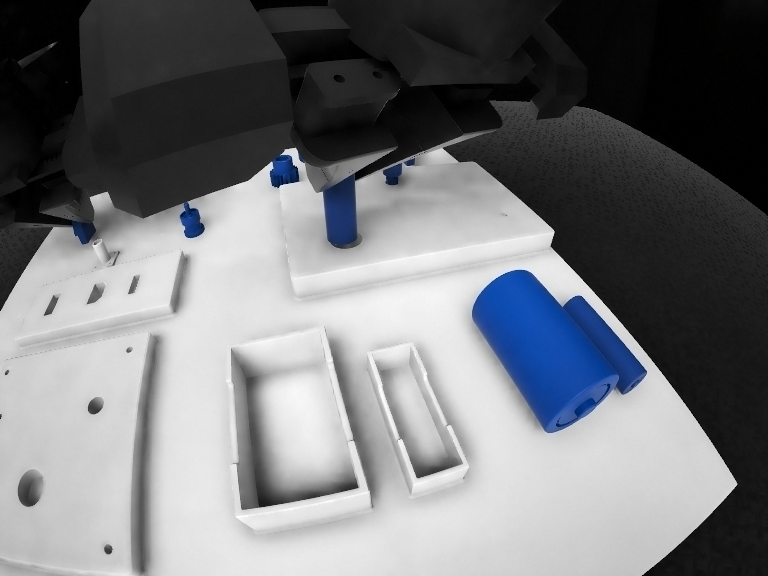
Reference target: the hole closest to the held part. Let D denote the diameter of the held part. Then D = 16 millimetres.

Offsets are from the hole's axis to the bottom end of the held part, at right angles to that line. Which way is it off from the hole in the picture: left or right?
Left
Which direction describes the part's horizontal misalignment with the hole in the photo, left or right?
Left
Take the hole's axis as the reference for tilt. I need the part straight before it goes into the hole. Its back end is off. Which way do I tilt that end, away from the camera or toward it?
Toward the camera.
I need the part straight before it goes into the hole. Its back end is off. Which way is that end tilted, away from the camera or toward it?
Away from the camera.
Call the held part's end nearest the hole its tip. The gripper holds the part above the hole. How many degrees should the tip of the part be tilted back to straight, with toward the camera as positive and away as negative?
-4°
